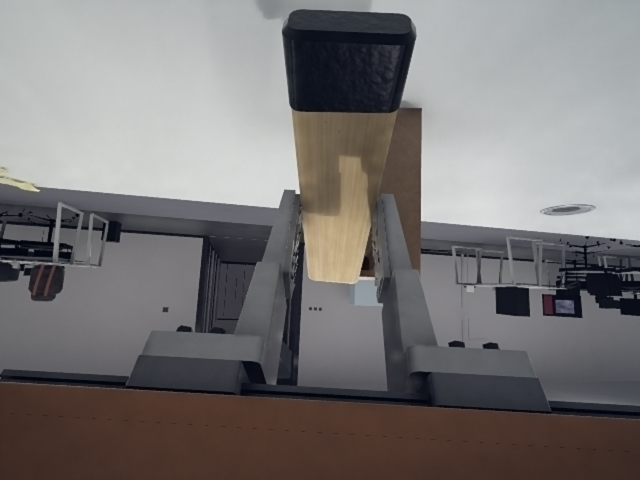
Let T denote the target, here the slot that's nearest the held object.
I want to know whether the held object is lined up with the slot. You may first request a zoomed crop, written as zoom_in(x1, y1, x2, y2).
zoom_in(240, 140, 520, 420)
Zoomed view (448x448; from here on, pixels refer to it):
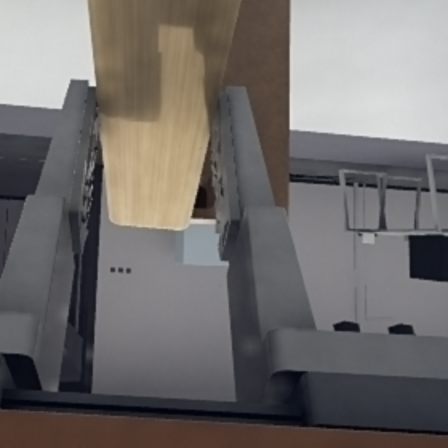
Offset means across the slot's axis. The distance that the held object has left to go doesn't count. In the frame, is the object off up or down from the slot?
down
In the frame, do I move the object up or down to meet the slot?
up
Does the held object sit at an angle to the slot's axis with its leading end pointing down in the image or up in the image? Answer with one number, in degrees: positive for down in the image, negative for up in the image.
+21.4
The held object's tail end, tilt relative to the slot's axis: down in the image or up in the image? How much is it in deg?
up, 21.4 degrees
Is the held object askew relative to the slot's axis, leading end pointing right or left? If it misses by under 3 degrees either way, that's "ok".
ok
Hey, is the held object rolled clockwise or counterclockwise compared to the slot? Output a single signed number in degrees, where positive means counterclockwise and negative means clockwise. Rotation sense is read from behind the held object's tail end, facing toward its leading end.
-2.1
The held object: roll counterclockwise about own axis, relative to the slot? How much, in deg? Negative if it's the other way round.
-2.1
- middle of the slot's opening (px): (175, 191)
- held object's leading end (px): (149, 216)
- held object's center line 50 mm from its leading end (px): (154, 143)
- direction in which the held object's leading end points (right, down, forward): [0.01, 0.49, 0.87]
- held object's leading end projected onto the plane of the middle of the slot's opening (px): (149, 216)
